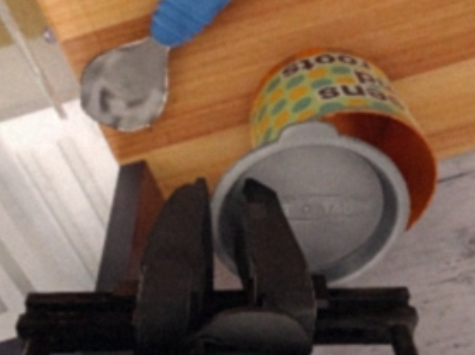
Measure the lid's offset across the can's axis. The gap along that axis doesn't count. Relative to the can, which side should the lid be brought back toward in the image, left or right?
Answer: Right
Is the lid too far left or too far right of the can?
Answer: left
